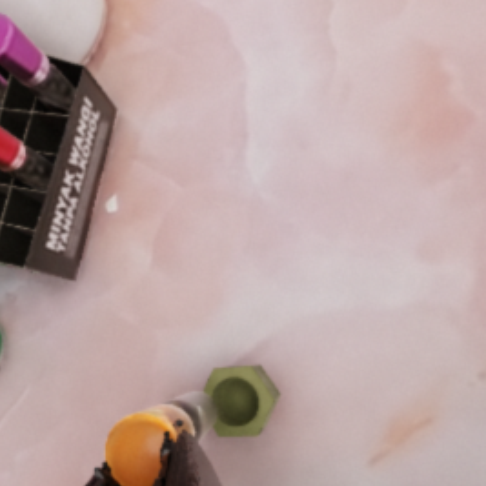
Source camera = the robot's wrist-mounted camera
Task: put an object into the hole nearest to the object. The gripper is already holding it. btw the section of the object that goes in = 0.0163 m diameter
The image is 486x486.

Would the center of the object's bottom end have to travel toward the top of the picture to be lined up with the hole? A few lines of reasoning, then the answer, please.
Leading end at [197, 411], hole at [234, 401]
Gap along the axis ≈ 12.8 mm
Pushed straight in, it lands at [205, 408]
Its miss has a component of 7.5 px toward the bottom of the picture
Scale that way ≈ 2.41 px/mm
Offset = 7.5 / 2.41 = 3.1 mm
So: Yes
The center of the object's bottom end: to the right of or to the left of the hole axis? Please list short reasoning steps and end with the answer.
Leading end at [197, 411], hole at [234, 401]
Gap along the axis ≈ 12.8 mm
Pushed straight in, it lands at [205, 408]
Its miss has a component of 29.3 px to the left
Scale that way ≈ 2.31 px/mm
Offset = 29.3 / 2.31 = 12.7 mm
So: Left
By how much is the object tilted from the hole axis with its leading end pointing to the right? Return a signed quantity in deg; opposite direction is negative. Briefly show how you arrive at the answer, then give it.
Leading end at [197, 411]
50 mm back along its center line: [173, 428]
If it were straight, that would be at [154, 430]
The difference has a component of 18.9 px to the right
At about 3.19 px/mm, that's 18.9 / 3.19 = 5.9 mm
Its tail end leans asin(5.9 / 50) = 7° that way, so its leading end points to the left
So: -7
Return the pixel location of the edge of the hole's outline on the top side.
[234, 376]
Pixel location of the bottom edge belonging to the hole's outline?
[235, 426]
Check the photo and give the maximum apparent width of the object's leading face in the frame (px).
41
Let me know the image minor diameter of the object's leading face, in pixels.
39
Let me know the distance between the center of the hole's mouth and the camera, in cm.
19.7 cm
